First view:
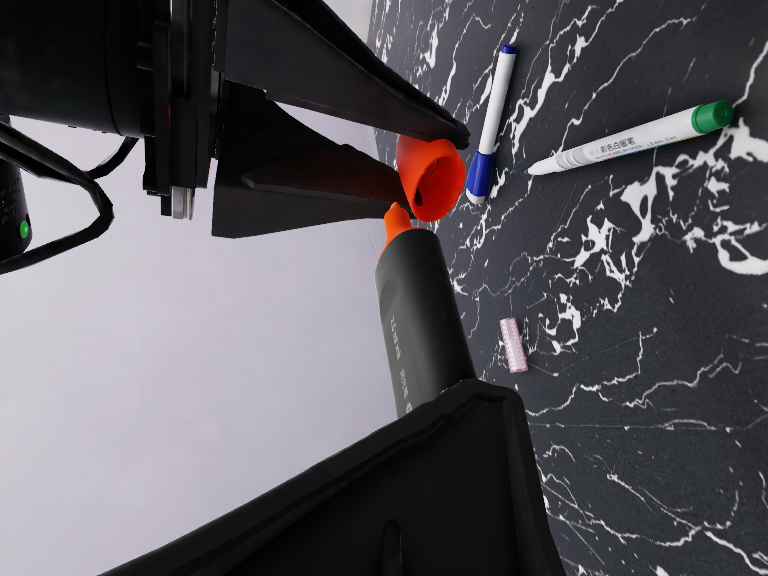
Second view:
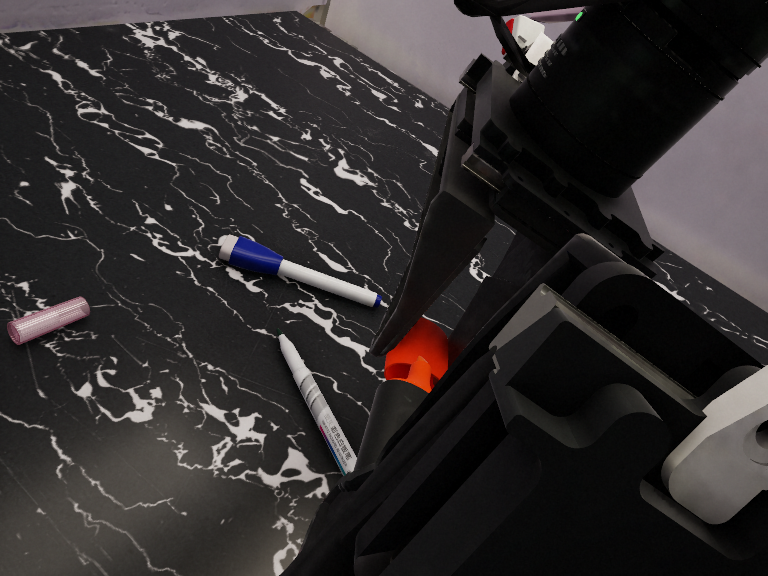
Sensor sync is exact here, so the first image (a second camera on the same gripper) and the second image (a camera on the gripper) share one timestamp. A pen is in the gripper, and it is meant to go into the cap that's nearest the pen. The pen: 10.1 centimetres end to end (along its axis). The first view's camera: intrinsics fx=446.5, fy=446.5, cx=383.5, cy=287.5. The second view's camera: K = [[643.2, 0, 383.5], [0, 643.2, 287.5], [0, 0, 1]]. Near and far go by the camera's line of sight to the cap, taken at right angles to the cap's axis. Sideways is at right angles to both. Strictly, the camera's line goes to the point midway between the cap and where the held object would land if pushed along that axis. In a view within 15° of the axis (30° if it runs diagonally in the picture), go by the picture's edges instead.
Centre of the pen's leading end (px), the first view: [393, 204]
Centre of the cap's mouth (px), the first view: [438, 190]
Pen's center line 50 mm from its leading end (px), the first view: [420, 329]
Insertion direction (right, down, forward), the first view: [-0.18, -0.70, 0.69]
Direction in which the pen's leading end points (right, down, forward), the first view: [-0.12, -0.75, 0.65]
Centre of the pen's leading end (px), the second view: [423, 358]
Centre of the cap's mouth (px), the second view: [415, 383]
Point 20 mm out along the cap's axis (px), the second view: [410, 420]
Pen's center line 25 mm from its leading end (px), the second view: [413, 401]
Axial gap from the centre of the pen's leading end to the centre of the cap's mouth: 2.9 mm
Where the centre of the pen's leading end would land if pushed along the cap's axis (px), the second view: [423, 353]
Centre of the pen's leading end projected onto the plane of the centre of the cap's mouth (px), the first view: [391, 199]
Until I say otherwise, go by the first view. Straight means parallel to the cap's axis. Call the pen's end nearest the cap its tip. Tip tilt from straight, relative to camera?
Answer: 2° toward the camera.
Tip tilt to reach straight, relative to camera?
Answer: 2° away from the camera.
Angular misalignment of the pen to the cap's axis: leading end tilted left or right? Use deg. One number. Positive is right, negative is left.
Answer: 5
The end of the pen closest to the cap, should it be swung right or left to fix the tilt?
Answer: It should be swung left.
